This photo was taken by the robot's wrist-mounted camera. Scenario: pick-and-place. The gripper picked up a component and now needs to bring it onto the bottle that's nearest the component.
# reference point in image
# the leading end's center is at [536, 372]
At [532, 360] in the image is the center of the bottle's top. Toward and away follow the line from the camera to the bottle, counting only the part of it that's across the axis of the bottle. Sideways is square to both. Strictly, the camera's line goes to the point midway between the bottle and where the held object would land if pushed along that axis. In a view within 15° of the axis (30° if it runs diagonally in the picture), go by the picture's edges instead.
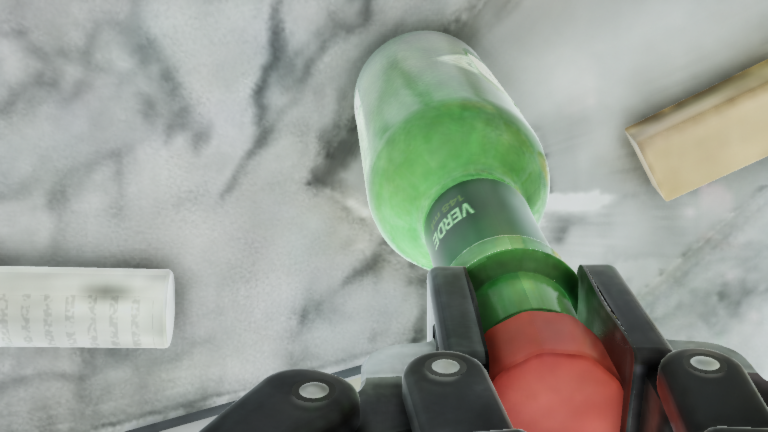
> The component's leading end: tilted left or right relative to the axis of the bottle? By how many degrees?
Right, 1°
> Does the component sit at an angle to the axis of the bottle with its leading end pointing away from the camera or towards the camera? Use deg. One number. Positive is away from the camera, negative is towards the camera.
+5
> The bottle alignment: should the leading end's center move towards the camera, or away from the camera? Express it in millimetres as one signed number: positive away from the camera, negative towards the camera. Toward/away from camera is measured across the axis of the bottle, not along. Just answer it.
-0.2
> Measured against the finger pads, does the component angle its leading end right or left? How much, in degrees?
0°
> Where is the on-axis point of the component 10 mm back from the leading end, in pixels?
[548, 403]
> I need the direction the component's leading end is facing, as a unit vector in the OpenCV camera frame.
[-0.03, -0.33, 0.94]
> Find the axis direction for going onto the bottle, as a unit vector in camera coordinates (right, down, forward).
[-0.07, -0.39, 0.92]
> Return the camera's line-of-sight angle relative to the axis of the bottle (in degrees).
35°
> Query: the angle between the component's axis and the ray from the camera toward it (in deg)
31°
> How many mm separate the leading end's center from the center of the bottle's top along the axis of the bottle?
3.4 mm
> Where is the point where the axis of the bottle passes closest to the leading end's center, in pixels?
[536, 370]
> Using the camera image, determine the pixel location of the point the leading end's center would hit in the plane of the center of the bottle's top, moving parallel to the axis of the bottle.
[532, 361]
